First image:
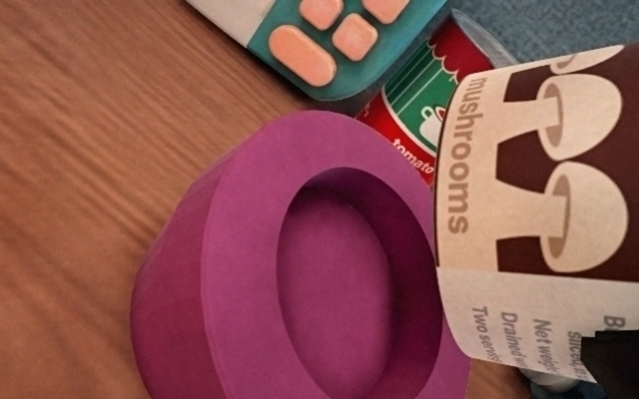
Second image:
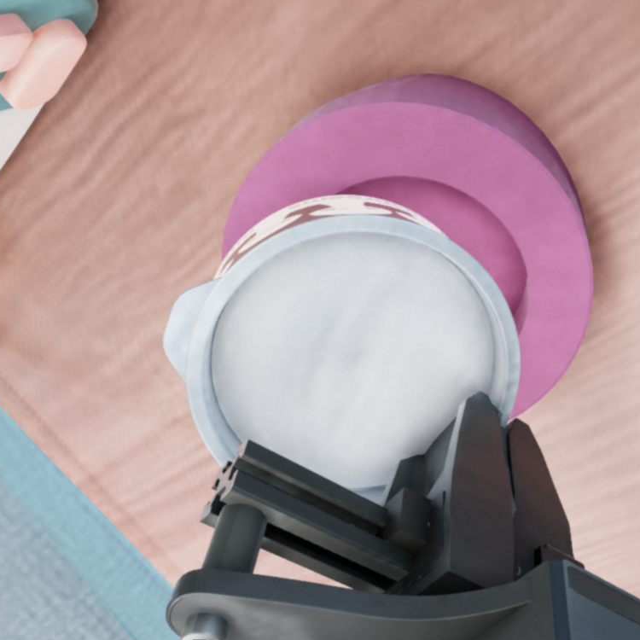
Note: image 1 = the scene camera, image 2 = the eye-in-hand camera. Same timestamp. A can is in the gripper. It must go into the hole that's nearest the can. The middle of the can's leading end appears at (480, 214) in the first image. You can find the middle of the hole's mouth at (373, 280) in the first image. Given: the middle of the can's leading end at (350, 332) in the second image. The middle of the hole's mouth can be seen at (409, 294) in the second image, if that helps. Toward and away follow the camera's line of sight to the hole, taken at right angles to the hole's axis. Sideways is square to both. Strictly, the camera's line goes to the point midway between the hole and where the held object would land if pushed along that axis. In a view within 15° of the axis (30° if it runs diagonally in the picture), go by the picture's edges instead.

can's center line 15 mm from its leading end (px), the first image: (551, 214)
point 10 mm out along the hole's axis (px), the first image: (401, 274)
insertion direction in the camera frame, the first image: [-0.66, 0.29, 0.69]
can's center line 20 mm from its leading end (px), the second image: (356, 359)
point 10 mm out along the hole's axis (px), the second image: (404, 310)
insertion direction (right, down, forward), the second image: [0.00, -0.52, 0.85]
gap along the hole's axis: 3.3 cm
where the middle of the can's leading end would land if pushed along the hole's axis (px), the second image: (371, 276)
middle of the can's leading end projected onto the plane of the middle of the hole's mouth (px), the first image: (376, 243)
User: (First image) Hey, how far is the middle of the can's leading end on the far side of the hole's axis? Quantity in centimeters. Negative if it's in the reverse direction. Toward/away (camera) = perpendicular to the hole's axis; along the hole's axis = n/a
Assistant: 0.6
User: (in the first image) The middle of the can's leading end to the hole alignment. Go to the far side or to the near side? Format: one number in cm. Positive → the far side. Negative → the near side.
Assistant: -0.6
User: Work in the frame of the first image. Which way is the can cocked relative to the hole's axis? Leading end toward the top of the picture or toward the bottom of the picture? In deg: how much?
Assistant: 15 degrees up
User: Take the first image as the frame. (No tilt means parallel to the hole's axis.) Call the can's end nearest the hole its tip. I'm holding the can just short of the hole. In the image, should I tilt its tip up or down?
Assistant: Down
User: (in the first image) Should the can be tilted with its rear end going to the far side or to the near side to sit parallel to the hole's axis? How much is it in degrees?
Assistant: 10 degrees to the near side
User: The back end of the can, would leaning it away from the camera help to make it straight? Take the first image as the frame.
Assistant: No
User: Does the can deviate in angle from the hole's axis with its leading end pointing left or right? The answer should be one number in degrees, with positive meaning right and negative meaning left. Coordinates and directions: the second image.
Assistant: -11
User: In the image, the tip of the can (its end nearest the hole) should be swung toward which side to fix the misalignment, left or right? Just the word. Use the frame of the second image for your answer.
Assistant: right
